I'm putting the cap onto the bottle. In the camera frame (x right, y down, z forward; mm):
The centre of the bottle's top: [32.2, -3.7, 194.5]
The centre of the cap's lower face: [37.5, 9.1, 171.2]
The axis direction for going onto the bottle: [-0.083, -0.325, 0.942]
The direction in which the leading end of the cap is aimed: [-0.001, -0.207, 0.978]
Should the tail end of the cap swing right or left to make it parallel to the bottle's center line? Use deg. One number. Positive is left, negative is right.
-5
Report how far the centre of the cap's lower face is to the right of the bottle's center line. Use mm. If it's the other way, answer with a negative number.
3.2
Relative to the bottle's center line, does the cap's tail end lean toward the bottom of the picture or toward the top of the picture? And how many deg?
7° up
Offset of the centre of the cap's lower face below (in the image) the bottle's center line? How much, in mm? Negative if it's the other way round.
4.5
